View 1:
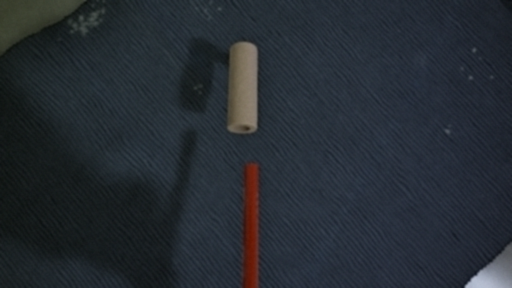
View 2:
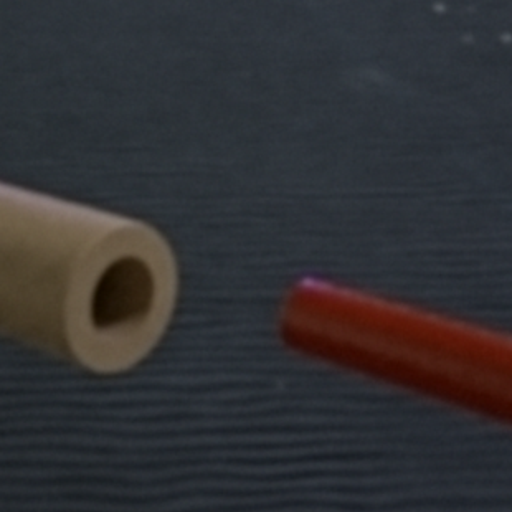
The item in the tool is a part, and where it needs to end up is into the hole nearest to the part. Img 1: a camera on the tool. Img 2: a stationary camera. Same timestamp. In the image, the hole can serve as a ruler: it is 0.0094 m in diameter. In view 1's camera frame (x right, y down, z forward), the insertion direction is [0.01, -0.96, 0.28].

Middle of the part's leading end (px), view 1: [251, 165]
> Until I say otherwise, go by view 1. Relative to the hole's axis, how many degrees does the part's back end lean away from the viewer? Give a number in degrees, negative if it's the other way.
0.5
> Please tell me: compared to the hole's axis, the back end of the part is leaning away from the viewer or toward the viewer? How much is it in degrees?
0.5° away
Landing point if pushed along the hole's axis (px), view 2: [155, 270]
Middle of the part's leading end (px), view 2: [302, 315]
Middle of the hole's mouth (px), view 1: [242, 128]
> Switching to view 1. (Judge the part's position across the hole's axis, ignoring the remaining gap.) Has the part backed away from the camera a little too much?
No
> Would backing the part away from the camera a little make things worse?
No
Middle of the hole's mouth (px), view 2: [123, 298]
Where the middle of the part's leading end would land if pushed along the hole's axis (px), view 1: [251, 128]
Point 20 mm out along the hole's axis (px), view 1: [241, 163]
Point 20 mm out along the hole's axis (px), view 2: [263, 345]
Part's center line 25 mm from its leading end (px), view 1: [250, 212]
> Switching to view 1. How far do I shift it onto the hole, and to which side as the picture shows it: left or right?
5.2 mm to the left
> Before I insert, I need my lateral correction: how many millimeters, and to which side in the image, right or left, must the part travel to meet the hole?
5.2 mm, left
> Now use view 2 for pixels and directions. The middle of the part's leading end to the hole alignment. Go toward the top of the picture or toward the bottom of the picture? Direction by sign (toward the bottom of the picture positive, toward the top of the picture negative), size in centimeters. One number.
0.39
